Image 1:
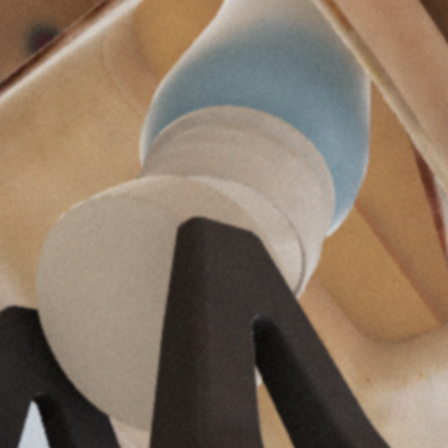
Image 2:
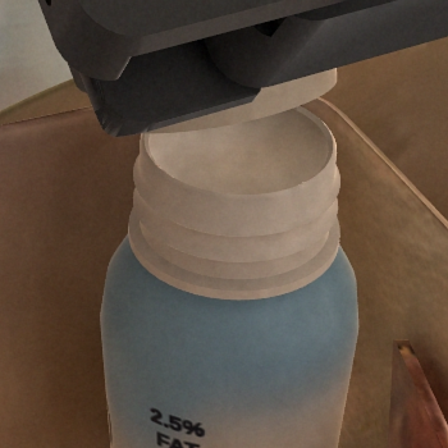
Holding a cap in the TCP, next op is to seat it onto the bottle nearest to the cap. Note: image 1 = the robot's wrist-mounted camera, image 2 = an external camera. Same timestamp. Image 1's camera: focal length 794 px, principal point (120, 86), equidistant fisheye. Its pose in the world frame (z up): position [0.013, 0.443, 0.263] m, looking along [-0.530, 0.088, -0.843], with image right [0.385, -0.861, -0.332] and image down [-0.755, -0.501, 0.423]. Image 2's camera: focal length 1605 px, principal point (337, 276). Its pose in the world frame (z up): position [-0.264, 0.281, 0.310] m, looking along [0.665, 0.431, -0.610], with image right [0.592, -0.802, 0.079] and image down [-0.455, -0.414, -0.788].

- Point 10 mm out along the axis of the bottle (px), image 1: (197, 292)
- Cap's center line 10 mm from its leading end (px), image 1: (146, 313)
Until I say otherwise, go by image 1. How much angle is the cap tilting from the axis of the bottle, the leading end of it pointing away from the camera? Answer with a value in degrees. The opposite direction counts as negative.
10
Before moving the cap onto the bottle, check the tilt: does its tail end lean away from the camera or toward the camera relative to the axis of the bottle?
Toward
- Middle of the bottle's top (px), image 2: (239, 140)
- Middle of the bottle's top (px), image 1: (212, 256)
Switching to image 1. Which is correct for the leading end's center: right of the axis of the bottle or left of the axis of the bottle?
Left
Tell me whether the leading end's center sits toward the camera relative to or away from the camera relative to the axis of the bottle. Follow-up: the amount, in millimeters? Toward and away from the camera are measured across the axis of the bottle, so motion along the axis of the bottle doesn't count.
Away, 2.4 mm
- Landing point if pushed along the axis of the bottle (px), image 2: (218, 142)
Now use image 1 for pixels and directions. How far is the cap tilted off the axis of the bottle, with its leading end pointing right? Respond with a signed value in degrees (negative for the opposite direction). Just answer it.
20
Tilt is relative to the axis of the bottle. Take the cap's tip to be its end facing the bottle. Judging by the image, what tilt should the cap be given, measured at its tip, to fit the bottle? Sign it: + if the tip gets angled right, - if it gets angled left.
-20°
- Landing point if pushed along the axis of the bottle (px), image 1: (193, 260)
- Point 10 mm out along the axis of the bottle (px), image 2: (241, 91)
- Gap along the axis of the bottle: 9.0 mm
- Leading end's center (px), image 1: (179, 292)
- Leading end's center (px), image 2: (220, 97)
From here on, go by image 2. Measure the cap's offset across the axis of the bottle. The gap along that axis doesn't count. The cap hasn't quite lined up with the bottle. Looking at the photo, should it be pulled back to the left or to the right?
It should be pulled back to the right.
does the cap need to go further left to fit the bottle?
no
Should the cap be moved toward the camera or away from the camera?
away from the camera
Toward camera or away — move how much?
0.8 mm away from the camera.
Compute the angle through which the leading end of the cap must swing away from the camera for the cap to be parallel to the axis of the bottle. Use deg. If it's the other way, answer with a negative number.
18
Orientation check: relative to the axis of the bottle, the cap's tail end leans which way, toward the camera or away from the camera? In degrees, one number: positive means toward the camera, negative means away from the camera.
-18
